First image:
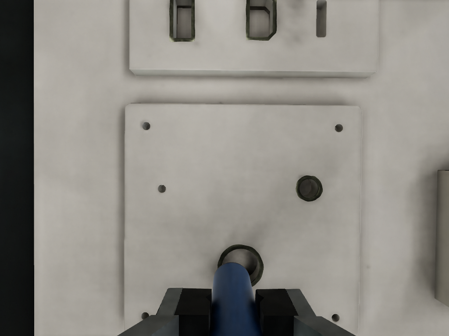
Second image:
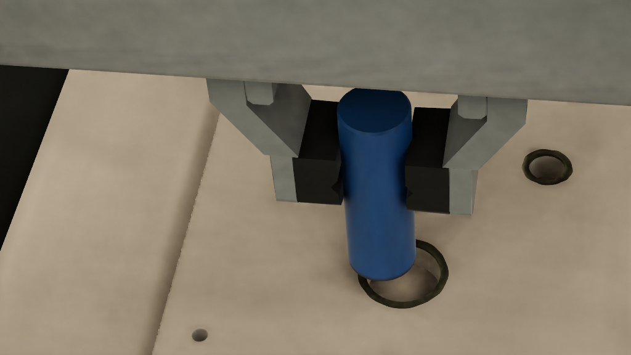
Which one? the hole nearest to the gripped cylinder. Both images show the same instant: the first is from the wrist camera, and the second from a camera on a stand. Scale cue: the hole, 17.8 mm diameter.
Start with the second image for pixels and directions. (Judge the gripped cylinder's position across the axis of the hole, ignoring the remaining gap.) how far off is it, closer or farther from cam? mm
closer, 1.3 mm
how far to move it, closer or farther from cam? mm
farther, 1.3 mm
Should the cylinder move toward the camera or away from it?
away
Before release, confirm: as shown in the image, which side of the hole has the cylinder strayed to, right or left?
Left
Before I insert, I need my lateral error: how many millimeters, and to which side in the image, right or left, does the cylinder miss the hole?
4.8 mm, left
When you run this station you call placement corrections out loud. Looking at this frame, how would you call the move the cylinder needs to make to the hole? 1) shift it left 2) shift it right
2
